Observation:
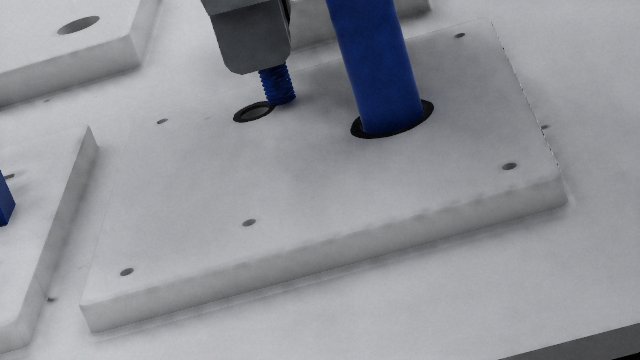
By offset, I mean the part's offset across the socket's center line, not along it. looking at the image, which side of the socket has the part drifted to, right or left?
right
